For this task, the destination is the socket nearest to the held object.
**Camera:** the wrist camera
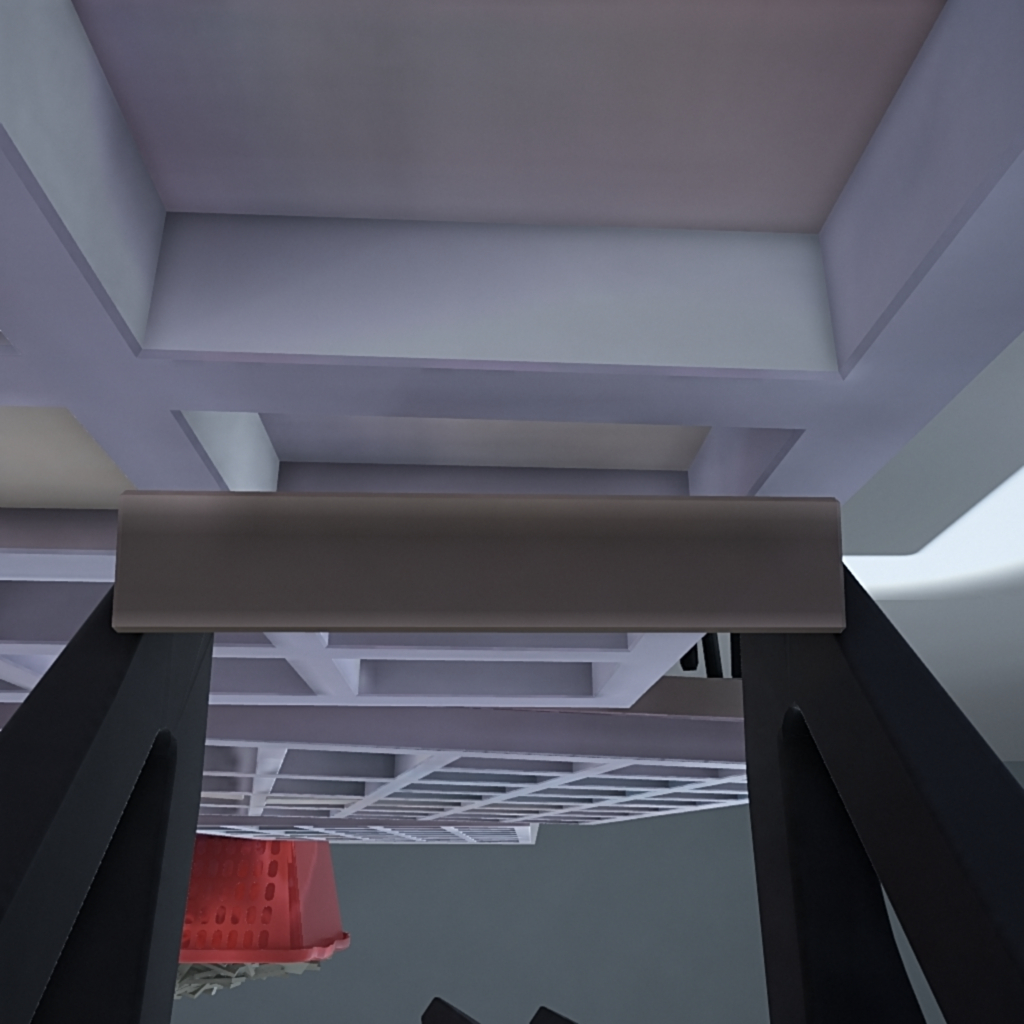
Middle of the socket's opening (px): (487, 503)
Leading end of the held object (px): (481, 522)
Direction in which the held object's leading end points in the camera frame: [0.00, -0.99, 0.13]
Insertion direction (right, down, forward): [0.00, -0.93, 0.37]
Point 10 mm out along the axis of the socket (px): (486, 589)
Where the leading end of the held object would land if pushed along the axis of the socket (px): (482, 443)
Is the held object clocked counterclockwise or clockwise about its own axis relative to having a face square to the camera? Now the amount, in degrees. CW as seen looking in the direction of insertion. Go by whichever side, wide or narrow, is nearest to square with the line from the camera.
2° clockwise
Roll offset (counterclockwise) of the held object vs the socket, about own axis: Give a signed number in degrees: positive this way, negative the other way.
-1
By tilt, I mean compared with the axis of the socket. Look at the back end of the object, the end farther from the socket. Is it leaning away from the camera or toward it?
Away
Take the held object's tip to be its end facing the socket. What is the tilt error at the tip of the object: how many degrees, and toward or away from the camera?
14° toward the camera
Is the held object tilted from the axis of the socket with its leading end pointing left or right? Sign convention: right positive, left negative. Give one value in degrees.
-1
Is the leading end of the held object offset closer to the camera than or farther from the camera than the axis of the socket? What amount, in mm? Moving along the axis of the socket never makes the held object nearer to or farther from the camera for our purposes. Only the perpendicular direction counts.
15.1 mm closer
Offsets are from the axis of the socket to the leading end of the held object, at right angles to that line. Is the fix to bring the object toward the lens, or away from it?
Away from the lens, 15.1 mm.
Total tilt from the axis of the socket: 14°
